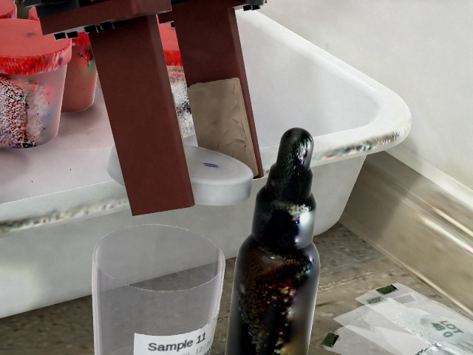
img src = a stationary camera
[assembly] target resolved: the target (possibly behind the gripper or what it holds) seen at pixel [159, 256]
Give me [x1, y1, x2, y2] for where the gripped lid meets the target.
[70, 90, 320, 340]
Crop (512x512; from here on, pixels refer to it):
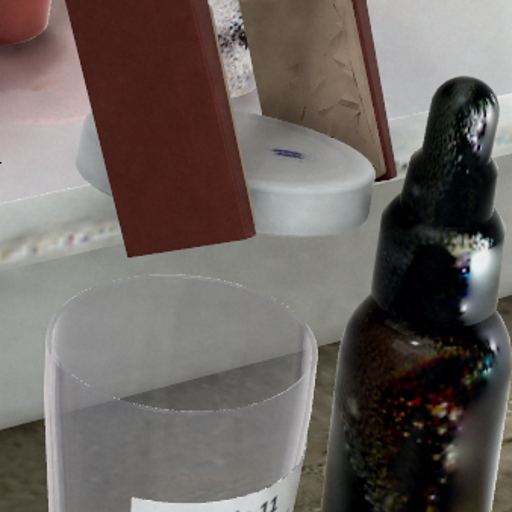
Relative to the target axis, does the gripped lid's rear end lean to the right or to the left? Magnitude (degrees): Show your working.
Leading end at (222, 188)
10 mm back along its center line: (232, 136)
If it were straight, that would be at (226, 139)
The difference has a component of 5.4 px to the right
At about 5.54 px/mm, that's 5.4 / 5.54 = 1.0 mm
Its rear end leans asin(1.0 / 10) = 6° that way, so its leading end points to the left
So: 6° right
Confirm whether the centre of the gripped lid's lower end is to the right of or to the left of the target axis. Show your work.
Leading end at (222, 188), target at (182, 340)
Gap along the axis ≈ 26.7 mm
Pushed straight on, it lands at (211, 315)
Its miss has a component of 26.0 px to the right
Scale that way ≈ 5.41 px/mm
Offset = 26.0 / 5.41 = 4.8 mm
So: Right
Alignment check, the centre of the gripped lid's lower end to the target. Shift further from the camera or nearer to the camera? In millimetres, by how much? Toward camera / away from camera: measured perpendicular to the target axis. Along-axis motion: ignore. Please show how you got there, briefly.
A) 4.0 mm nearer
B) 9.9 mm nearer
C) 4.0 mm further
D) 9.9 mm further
Leading end at (222, 188), target at (182, 340)
Gap along the axis ≈ 26.7 mm
Pushed straight on, it lands at (211, 315)
Its miss has a component of 27.0 px further from the camera
Scale that way ≈ 2.74 px/mm
Offset = 27.0 / 2.74 = 9.9 mm
So: B
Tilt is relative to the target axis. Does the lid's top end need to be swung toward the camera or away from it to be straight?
The top end needs to be swung toward the camera.
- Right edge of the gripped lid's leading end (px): (368, 214)
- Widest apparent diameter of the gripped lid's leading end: 298 px
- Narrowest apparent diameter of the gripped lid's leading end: 78 px
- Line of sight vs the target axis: 59°
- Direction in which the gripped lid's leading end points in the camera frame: [-0.19, 0.95, 0.25]
